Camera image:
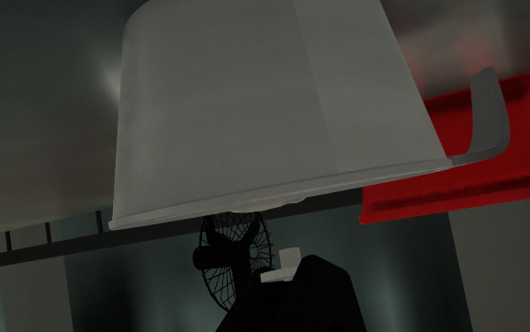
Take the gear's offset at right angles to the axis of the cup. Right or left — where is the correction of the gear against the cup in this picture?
Right
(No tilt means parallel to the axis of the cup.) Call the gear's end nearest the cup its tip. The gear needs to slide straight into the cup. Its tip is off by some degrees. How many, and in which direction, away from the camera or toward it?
10 degrees, away from the camera.
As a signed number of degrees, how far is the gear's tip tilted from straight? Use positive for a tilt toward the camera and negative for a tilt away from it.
-10°
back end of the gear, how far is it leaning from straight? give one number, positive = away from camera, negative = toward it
-10°
